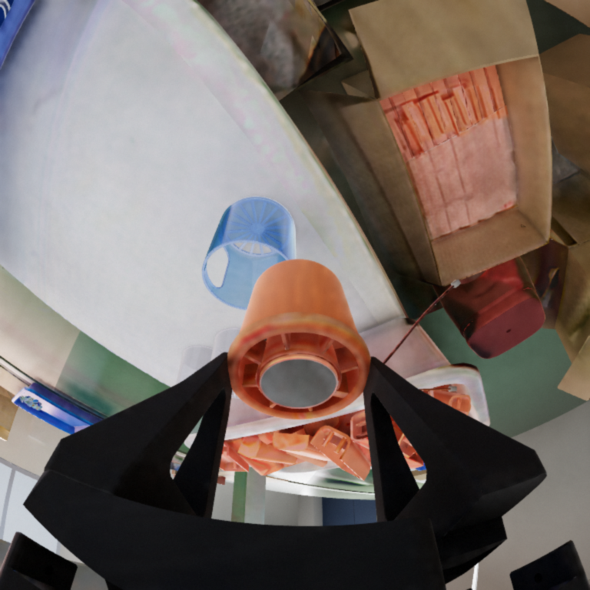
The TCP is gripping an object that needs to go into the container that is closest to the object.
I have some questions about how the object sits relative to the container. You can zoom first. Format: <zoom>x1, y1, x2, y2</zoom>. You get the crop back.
<zoom>180, 100, 460, 380</zoom>
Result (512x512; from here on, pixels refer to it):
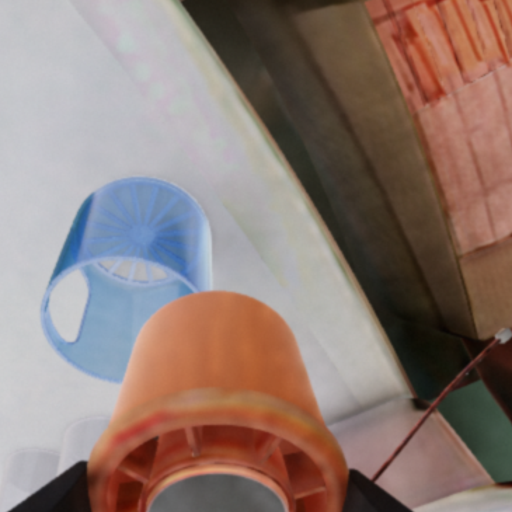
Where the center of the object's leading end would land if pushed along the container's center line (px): [215, 326]
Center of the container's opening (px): [125, 327]
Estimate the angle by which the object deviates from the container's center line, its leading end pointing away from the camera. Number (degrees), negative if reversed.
+14
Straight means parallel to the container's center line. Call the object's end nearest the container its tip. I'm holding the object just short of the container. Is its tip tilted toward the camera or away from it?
Away from the camera.
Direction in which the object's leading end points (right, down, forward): [0.00, -0.53, 0.85]
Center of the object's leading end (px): [216, 366]
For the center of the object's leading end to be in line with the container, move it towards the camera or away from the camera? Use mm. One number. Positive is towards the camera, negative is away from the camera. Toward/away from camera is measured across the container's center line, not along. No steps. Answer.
-3.8
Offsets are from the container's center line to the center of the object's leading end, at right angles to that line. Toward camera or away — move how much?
3.8 mm away from the camera.
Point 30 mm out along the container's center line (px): [113, 400]
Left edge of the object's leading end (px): [132, 358]
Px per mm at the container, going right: 3.1
